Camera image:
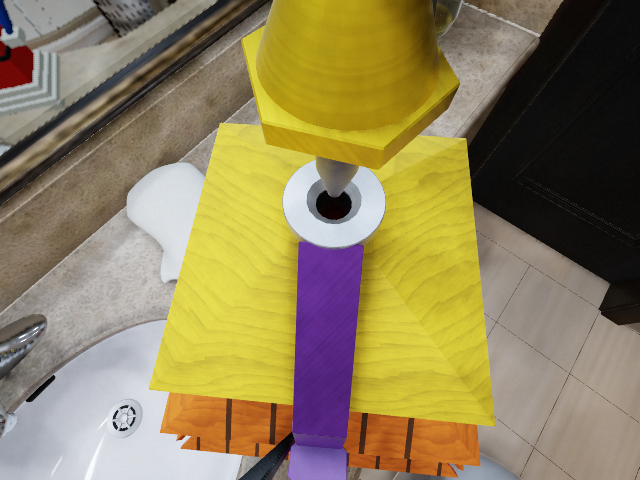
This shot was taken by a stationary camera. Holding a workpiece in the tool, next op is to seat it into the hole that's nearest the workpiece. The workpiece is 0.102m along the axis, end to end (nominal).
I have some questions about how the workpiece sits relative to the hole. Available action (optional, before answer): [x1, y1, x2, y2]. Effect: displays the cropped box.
[240, 120, 400, 280]
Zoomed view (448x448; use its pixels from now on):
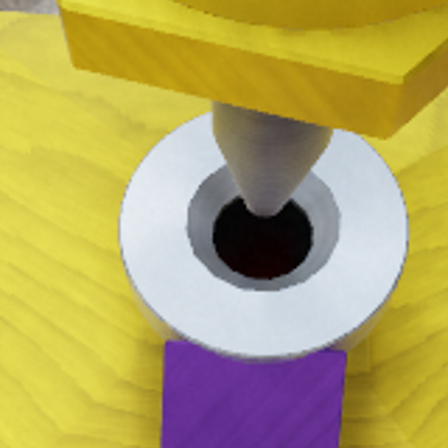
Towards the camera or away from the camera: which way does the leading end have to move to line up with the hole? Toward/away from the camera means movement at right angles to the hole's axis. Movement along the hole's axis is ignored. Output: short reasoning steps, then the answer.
Leading end at (264, 200), hole at (263, 221)
Gap along the axis ≈ 7.5 mm
Pushed straight in, it lands at (262, 238)
Its miss has a component of 16.7 px towards the camera
Scale that way ≈ 8.59 px/mm
Offset = 16.7 / 8.59 = 1.9 mm
So: away
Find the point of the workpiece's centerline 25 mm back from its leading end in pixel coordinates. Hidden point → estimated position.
(283, 6)
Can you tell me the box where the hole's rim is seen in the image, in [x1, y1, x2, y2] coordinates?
[192, 161, 334, 285]
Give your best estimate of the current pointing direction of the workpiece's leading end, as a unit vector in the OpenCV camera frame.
[-0.01, 0.39, 0.92]
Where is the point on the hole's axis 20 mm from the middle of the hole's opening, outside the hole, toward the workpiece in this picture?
(269, 100)
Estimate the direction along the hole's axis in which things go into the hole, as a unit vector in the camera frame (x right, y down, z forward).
[0.01, 0.38, 0.93]
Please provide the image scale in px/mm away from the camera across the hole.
8.5
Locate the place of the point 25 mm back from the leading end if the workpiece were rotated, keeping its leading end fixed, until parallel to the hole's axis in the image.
(275, 8)
